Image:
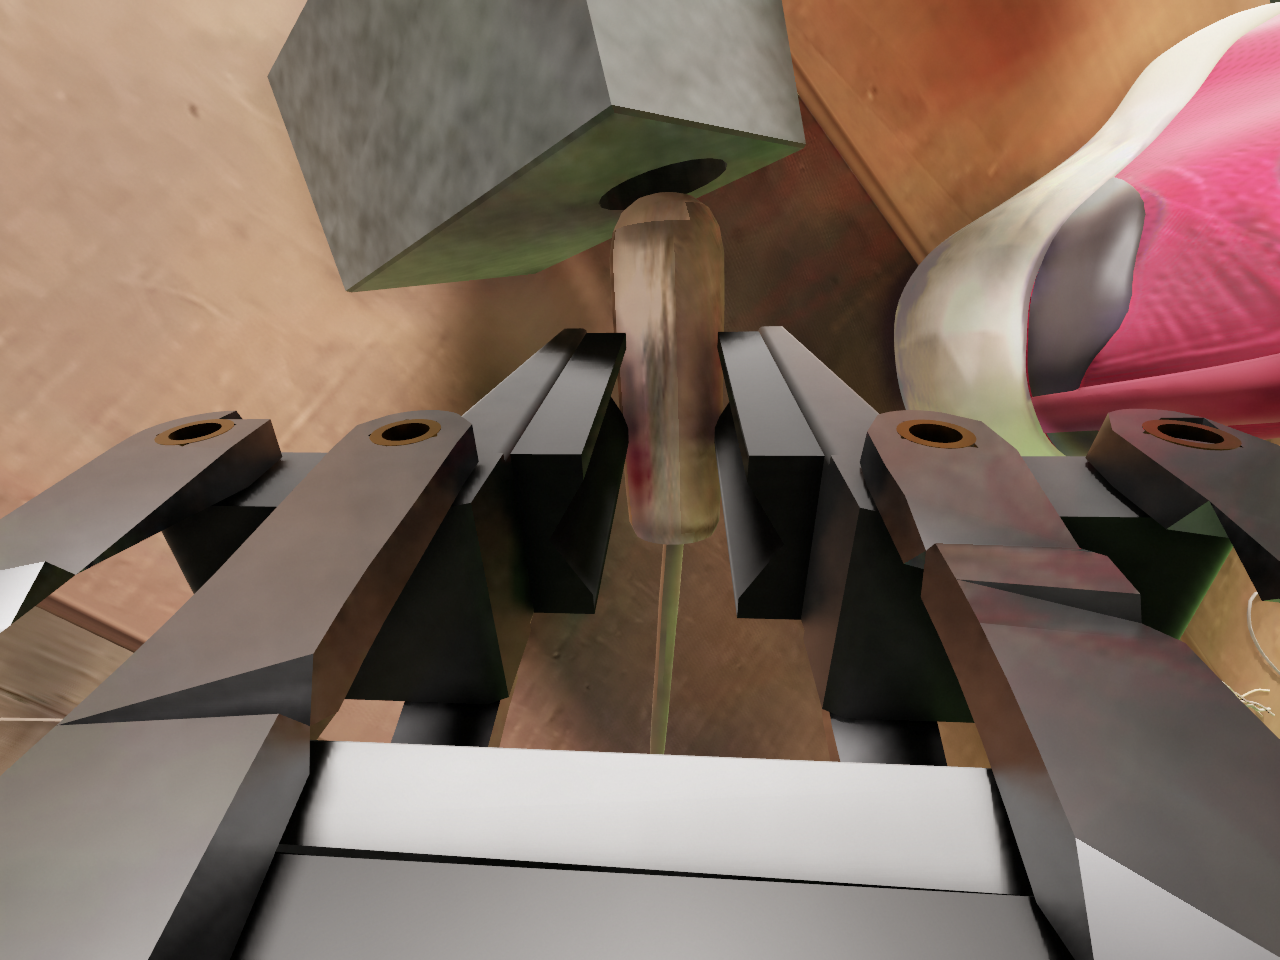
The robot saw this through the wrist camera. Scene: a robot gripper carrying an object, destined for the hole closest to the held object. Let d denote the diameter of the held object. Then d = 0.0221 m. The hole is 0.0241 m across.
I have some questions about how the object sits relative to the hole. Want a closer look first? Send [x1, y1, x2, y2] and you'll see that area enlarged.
[390, 30, 960, 600]
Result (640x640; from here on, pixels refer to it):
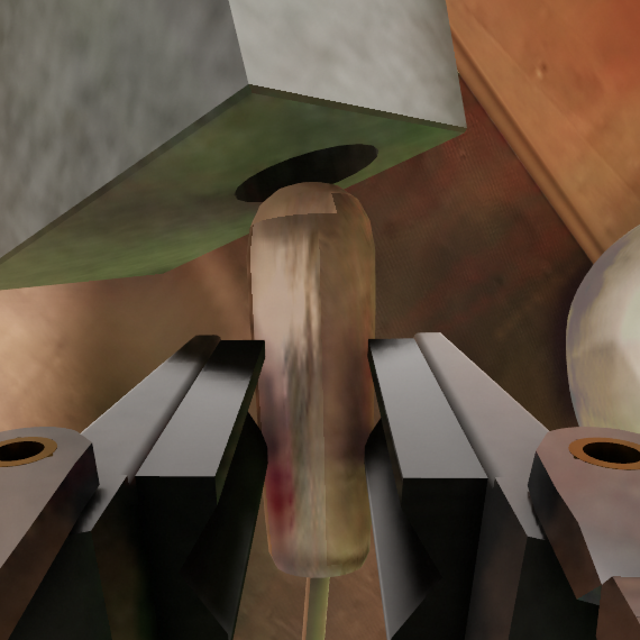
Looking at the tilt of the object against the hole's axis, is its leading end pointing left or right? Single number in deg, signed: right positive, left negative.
12
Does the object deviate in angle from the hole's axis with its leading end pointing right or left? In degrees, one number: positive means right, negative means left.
12
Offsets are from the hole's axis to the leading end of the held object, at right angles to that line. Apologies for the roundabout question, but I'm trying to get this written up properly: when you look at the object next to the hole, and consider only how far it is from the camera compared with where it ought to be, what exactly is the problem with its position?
It's too far from the camera
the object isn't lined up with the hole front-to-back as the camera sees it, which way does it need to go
forward, toward the camera
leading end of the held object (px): (308, 186)
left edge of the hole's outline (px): (235, 197)
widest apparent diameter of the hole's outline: 150 px
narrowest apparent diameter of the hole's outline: 38 px
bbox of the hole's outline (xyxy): [235, 144, 377, 202]
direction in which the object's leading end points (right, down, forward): [-0.04, -0.97, -0.25]
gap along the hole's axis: 1.0 mm
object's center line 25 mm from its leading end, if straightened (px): (342, 334)
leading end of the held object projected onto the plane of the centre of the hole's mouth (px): (307, 180)
